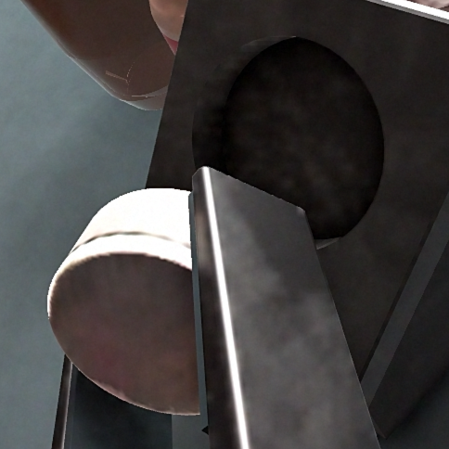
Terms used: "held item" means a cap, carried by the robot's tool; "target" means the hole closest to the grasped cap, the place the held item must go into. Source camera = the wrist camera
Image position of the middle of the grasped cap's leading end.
x=179, y=272
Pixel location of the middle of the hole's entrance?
x=277, y=147
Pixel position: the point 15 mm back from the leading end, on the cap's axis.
x=157, y=323
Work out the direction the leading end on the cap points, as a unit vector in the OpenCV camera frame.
[0.29, -0.53, 0.80]
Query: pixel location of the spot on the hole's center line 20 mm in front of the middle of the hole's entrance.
x=219, y=162
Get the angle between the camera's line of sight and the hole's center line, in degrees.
32°
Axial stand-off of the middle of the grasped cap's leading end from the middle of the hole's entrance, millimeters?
18.5 mm
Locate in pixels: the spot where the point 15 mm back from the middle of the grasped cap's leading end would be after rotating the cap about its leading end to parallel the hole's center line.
x=127, y=294
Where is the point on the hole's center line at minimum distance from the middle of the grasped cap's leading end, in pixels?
x=224, y=160
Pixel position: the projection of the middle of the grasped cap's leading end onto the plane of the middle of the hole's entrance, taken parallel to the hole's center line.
x=231, y=249
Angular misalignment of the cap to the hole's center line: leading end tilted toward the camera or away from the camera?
away
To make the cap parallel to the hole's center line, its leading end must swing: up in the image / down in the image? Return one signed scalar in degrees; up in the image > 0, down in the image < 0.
-27
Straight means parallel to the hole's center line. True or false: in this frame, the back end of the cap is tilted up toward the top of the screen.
False
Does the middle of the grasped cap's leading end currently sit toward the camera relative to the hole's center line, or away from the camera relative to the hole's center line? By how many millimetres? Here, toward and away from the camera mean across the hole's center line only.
away, 19.9 mm
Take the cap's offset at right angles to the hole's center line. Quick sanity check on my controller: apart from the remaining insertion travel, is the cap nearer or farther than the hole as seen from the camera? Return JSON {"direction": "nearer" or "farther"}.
{"direction": "farther"}
